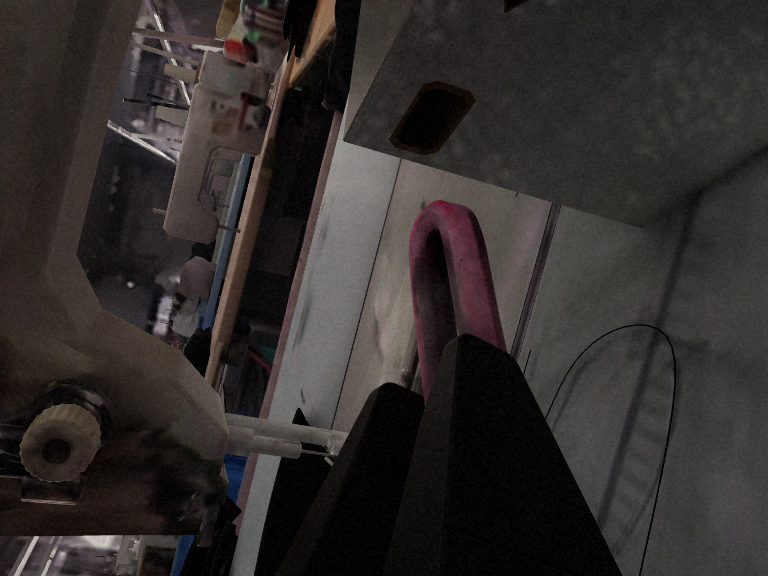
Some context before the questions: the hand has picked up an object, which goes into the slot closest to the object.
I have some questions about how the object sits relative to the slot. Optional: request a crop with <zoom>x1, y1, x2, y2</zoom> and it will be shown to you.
<zoom>280, 10, 660, 390</zoom>
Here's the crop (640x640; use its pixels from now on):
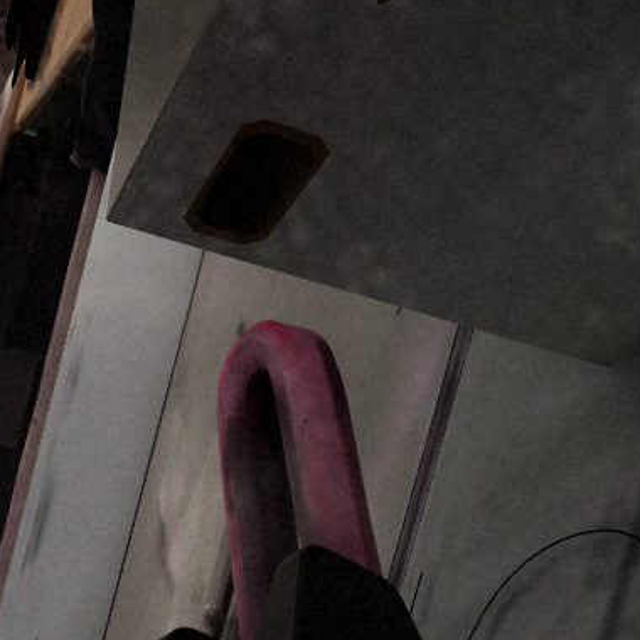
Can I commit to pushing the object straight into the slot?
Not yet. Tilt the object's rear end 11° left, pivoting on its leading end. Twist it 10° counterclockwise, as seen from its rear end. Shift the object 2.4 mm left and 5.3 mm toward the camera. Then guide it straight in.
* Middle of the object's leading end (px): (265, 333)
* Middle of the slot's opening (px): (253, 187)
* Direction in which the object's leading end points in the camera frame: [-0.11, -0.90, 0.43]
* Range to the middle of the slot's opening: 13.1 cm
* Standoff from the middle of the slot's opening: 16.0 mm
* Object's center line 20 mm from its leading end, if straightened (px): (256, 496)
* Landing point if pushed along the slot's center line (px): (272, 217)
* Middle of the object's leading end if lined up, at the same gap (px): (245, 305)
